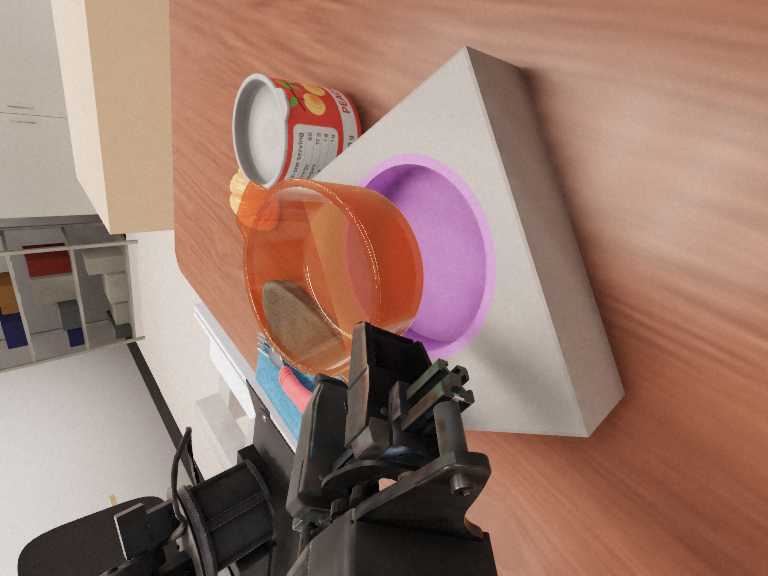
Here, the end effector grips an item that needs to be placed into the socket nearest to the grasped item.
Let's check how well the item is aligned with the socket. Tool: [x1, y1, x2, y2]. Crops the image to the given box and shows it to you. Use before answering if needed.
[190, 30, 580, 420]
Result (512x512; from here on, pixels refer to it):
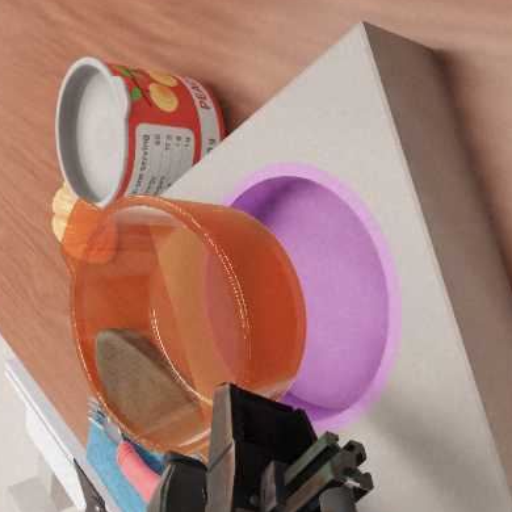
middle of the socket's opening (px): (282, 303)
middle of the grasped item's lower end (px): (220, 314)
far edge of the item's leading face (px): (154, 327)
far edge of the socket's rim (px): (209, 317)
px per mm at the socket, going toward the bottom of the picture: 2.8
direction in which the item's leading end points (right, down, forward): [0.62, -0.18, 0.77]
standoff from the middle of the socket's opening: 6 mm
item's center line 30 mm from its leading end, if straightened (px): (154, 326)
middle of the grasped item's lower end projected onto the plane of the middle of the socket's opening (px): (231, 312)
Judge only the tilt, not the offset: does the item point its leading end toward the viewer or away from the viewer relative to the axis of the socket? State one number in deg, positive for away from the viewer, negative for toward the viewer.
+8.2
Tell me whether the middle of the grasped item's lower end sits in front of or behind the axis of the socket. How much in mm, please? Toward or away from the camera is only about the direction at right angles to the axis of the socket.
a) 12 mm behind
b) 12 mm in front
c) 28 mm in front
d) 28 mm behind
d
